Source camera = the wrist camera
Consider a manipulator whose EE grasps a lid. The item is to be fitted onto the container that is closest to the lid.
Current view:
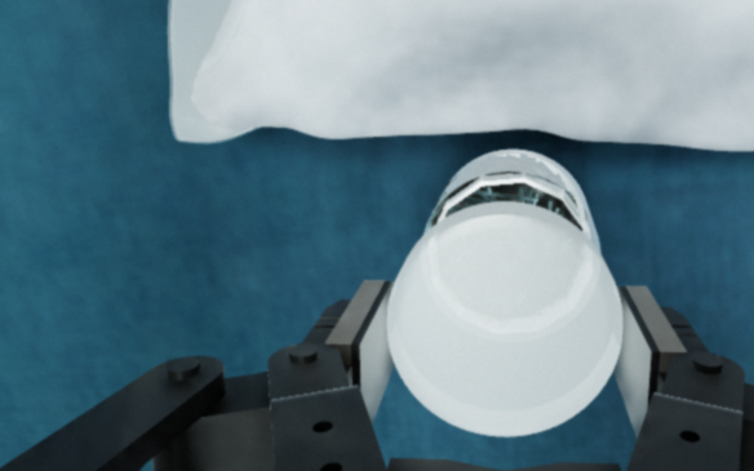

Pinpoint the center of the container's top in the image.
(510, 258)
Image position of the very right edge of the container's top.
(593, 265)
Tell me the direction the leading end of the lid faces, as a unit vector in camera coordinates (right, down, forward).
[0.02, -0.17, 0.98]
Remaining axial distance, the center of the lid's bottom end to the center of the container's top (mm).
27.9 mm
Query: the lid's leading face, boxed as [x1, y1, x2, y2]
[394, 201, 615, 411]
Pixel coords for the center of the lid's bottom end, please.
(504, 309)
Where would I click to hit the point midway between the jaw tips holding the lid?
(503, 326)
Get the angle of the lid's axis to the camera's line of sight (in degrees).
21 degrees
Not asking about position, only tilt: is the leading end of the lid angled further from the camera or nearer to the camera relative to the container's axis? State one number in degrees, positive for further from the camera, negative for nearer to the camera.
3
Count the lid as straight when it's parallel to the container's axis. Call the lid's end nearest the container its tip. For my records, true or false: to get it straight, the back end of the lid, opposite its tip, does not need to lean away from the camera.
False
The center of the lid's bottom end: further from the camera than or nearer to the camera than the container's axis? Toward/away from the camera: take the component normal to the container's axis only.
Further
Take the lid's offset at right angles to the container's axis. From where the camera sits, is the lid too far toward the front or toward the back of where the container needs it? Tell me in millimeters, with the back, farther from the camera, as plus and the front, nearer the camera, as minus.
+3.1 mm
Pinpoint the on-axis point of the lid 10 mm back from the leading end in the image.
(504, 325)
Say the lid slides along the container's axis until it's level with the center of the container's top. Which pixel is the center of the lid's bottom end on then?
(508, 268)
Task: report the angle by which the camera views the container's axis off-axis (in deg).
20 degrees
